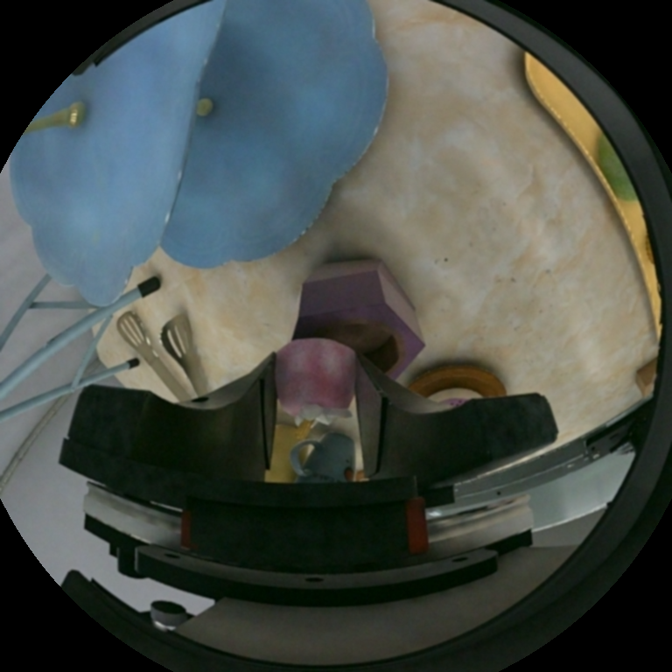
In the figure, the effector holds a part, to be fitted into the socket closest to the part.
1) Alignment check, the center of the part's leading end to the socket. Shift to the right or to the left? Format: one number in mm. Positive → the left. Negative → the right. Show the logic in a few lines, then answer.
Leading end at [315, 362], socket at [353, 357]
Gap along the axis ≈ 3.8 mm
Pushed straight in, it lands at [316, 357]
Its miss has a component of 37.2 px to the left
Scale that way ≈ 1.57 px/mm
Offset = 37.2 / 1.57 = 23.7 mm
=> -23.7
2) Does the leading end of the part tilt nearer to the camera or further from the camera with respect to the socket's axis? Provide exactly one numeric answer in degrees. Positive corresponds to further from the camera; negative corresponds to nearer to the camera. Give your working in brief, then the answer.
If it were straight, the part would be seen about 54° from end-on
It's seen about 59° from end-on
Its tail end leans 59 - 54 = 5° further from the camera, so its leading end points nearer to the camera
=> -5
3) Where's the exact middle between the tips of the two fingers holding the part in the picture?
[315, 349]
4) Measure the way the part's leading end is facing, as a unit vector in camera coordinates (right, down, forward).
[-0.02, -0.80, 0.59]
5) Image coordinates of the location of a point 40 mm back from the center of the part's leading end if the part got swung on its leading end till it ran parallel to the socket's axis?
[314, 421]
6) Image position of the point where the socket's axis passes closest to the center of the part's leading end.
[353, 362]
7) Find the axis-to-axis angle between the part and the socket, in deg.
6°
